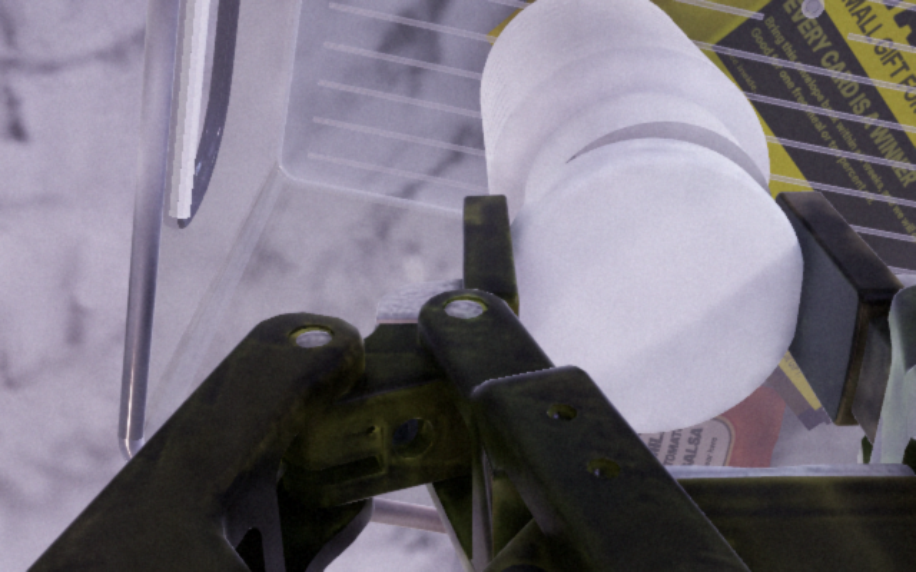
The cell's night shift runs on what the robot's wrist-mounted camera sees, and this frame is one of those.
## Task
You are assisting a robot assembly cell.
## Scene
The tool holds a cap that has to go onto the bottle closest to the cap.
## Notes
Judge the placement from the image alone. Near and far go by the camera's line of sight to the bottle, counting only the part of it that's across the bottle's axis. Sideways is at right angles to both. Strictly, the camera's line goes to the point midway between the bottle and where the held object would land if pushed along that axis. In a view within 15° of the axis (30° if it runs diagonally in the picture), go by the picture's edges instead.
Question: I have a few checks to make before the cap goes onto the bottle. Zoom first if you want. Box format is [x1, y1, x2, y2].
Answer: [416, 0, 916, 500]
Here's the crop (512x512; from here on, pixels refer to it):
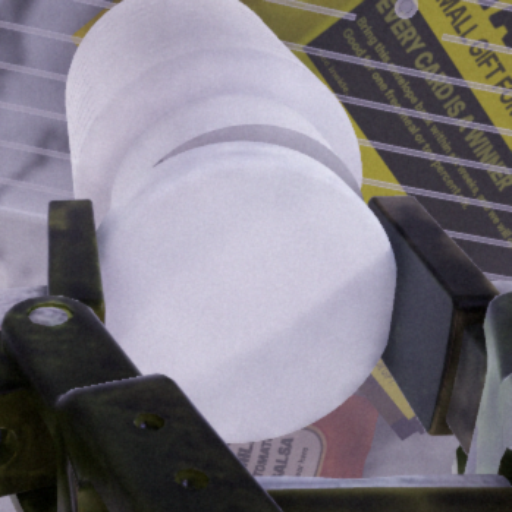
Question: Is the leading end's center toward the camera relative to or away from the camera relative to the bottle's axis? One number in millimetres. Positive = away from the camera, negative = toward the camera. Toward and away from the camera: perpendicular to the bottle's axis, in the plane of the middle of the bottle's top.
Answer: 2.3
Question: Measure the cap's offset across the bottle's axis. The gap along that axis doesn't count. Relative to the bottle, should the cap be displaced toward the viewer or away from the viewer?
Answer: Toward the viewer
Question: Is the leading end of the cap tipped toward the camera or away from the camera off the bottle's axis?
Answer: away
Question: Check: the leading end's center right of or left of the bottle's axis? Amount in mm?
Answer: left, 4.2 mm
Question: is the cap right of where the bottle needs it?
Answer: no
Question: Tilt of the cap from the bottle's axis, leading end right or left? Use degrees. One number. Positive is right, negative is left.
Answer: -1
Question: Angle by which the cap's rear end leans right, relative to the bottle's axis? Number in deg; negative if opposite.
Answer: 1
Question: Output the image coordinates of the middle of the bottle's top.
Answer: (242, 244)
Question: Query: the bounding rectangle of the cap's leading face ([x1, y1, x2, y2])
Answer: [84, 141, 377, 409]
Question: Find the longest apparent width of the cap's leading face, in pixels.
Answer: 298 px
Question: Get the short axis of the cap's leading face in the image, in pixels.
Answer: 265 px
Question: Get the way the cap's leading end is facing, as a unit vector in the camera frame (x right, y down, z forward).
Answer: [-0.01, -0.39, 0.92]
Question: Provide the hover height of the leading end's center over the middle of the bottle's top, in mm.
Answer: 6.4 mm
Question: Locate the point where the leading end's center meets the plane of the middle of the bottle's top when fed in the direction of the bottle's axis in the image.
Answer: (223, 265)
